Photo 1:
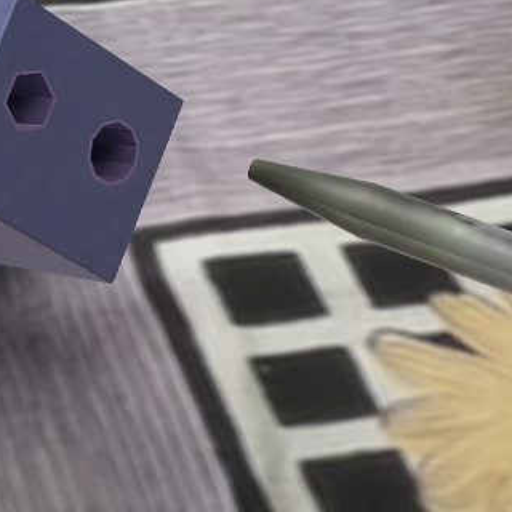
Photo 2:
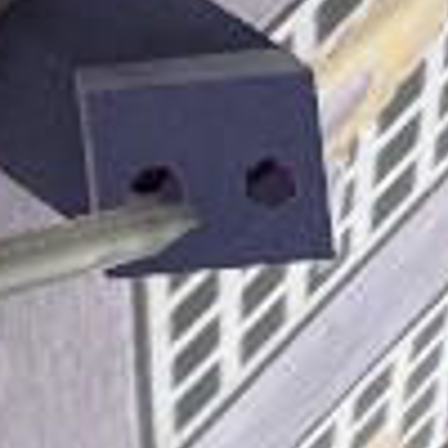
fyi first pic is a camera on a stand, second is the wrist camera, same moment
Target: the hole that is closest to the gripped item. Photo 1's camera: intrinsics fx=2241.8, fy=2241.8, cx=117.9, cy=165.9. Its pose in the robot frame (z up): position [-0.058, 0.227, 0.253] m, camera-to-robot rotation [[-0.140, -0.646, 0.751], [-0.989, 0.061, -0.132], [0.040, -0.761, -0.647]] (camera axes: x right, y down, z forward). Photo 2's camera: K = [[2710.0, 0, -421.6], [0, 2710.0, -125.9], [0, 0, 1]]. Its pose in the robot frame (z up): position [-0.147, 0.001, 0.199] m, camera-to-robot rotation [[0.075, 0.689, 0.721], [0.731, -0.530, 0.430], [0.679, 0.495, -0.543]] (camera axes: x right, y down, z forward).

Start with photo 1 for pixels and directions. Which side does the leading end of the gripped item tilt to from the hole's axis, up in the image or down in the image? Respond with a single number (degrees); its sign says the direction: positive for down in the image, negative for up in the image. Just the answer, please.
-13.1
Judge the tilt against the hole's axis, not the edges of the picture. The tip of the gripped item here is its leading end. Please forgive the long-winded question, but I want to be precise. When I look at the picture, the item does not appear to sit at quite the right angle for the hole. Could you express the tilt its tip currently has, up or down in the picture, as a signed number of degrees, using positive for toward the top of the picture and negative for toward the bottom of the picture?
+13.1°
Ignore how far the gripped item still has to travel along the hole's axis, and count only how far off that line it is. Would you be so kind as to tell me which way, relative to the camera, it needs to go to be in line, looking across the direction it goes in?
Away from the camera
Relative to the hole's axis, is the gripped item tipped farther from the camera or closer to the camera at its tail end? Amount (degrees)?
farther, 21.4°
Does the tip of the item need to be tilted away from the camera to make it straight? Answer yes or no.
yes
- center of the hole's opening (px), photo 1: [113, 152]
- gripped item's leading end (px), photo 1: [252, 169]
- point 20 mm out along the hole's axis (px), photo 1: [225, 164]
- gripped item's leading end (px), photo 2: [189, 216]
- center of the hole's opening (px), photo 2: [156, 195]
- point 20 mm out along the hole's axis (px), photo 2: [167, 217]
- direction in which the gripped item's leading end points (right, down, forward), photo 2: [0.54, 0.02, 0.84]
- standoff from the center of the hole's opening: 27 mm
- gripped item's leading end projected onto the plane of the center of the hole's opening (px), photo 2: [172, 186]
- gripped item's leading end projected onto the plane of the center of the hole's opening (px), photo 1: [98, 152]
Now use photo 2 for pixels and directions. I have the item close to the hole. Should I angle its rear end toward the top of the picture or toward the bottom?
Bottom
